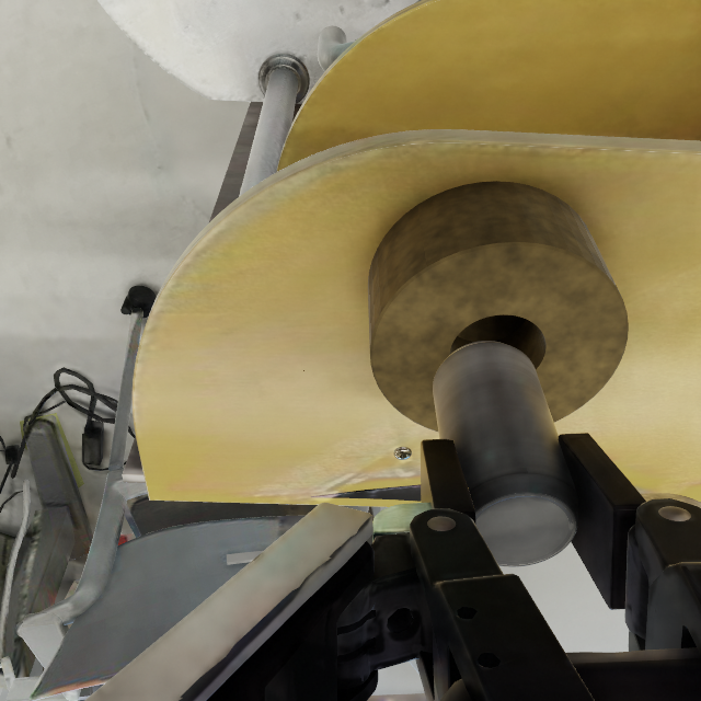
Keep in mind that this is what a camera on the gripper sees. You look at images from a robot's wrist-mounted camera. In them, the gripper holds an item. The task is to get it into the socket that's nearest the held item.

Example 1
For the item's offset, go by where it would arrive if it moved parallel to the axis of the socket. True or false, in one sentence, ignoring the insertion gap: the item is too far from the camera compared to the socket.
False, it is not too far from the camera.
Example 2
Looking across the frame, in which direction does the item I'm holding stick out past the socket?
To the left.
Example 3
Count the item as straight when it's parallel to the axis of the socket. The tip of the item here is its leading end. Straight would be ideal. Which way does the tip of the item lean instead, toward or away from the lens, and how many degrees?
Away from the lens, 5°
